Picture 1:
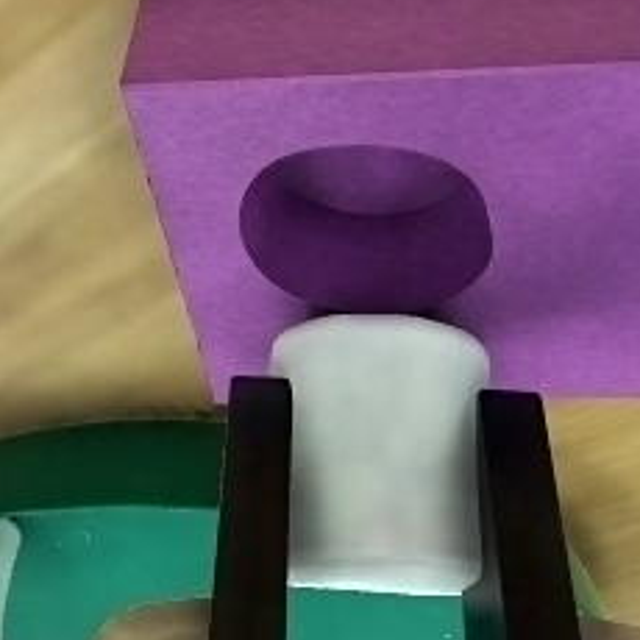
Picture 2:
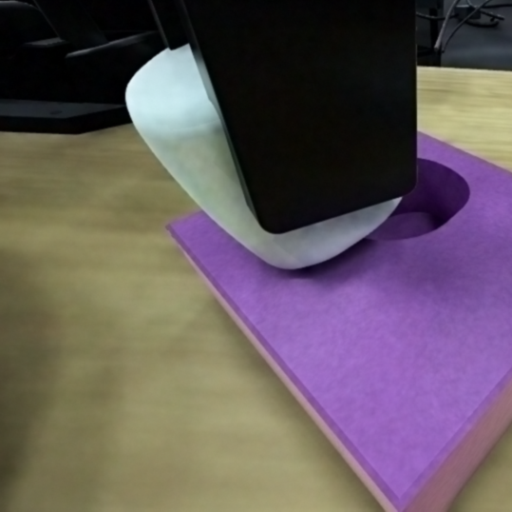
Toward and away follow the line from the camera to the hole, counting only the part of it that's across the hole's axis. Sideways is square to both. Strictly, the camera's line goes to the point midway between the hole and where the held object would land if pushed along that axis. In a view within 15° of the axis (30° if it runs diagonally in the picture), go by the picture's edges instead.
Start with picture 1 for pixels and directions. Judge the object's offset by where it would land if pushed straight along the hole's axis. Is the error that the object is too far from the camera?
Yes
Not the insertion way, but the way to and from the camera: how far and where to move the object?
15.6 mm closer to the camera
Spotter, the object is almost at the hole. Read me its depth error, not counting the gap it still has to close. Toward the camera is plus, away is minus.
-15.6 mm
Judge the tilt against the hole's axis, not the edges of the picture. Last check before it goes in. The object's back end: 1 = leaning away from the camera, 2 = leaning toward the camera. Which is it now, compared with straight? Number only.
1
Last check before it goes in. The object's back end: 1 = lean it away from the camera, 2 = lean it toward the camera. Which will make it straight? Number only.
2
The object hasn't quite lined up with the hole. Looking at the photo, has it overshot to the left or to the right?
It has overshot to the right.
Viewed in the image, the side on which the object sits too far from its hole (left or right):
Right
